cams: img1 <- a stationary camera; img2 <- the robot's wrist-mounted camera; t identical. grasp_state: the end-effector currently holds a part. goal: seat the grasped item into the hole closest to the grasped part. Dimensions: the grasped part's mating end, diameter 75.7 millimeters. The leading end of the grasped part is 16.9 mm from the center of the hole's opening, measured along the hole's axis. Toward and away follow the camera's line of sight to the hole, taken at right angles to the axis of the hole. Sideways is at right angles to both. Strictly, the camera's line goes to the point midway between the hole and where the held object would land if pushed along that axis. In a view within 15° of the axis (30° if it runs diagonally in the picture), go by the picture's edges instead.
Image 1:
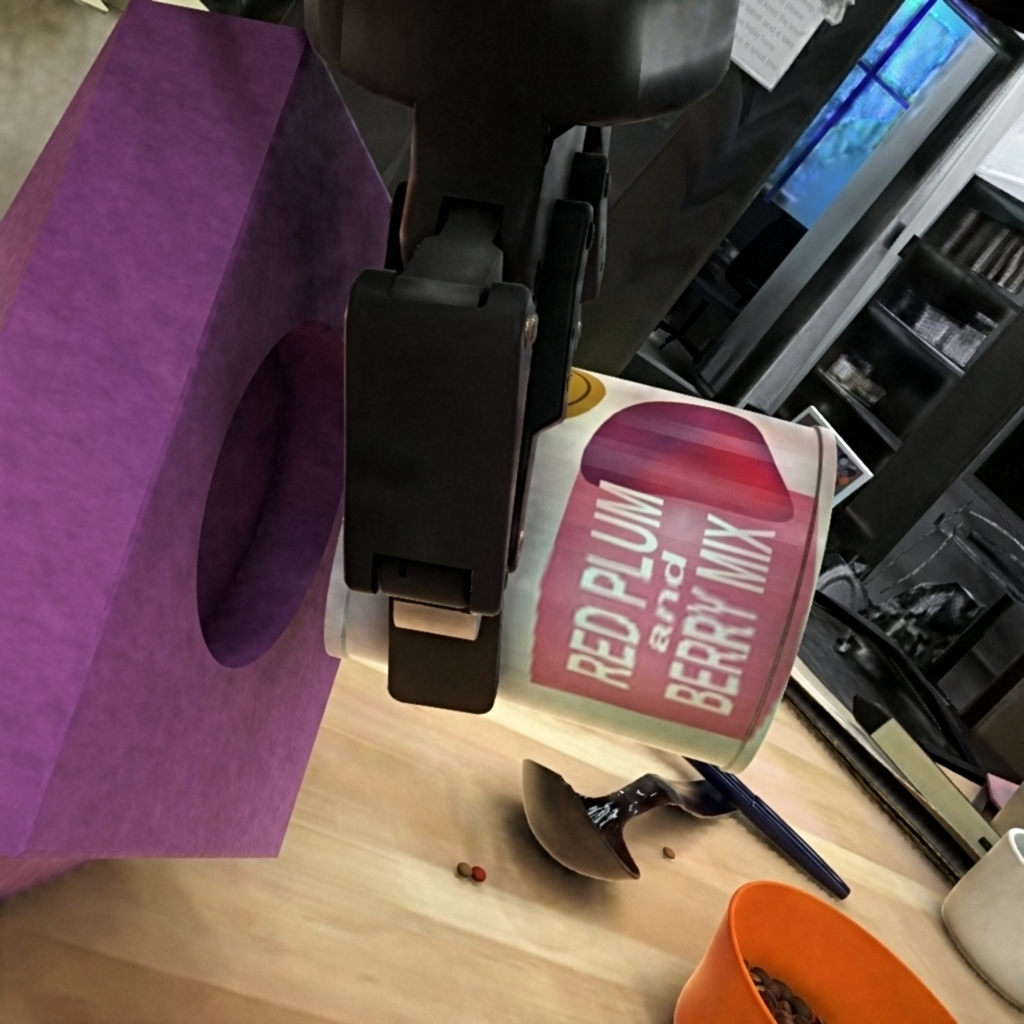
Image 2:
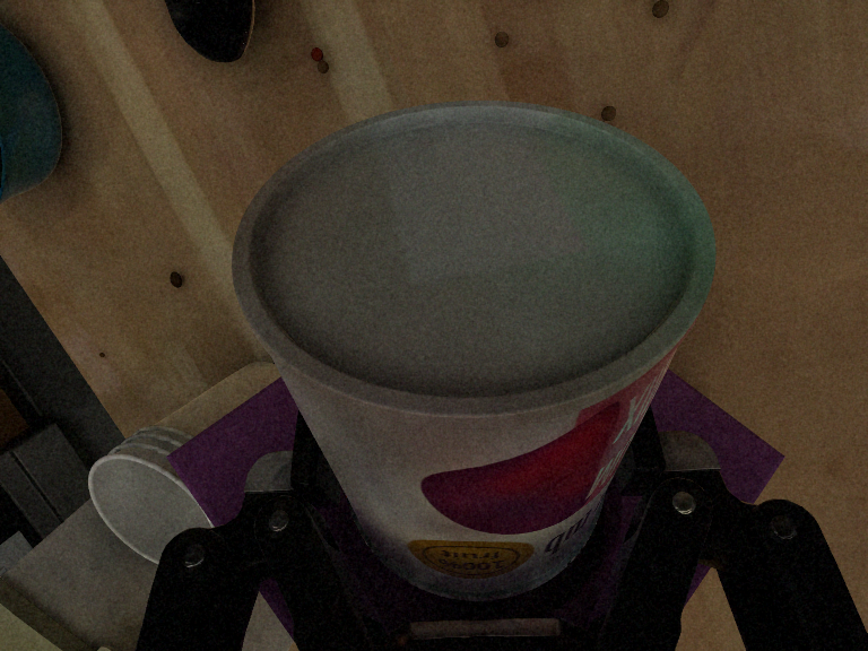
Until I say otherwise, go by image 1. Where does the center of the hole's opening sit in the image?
(282, 495)

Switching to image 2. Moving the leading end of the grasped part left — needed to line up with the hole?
No

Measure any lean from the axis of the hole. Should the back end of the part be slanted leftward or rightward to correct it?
It should be slanted rightward.

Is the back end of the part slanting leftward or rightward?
It slants leftward.

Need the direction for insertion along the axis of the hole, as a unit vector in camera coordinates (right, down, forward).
[-0.05, 0.57, 0.82]

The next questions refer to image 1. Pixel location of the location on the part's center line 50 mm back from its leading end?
(596, 548)

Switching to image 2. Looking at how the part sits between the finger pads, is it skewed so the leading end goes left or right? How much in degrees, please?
Left, 2°

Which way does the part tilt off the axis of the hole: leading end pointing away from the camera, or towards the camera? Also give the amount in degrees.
Towards, 2°

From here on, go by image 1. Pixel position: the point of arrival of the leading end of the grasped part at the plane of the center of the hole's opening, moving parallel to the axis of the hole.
(306, 470)

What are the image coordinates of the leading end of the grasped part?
(376, 488)

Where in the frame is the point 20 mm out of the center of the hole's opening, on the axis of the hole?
(369, 518)

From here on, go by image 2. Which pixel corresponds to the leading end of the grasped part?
(472, 461)

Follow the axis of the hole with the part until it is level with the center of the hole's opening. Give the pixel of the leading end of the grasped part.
(466, 480)

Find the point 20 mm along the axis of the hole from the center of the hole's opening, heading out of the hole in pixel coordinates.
(514, 461)

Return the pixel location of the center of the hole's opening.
(503, 482)
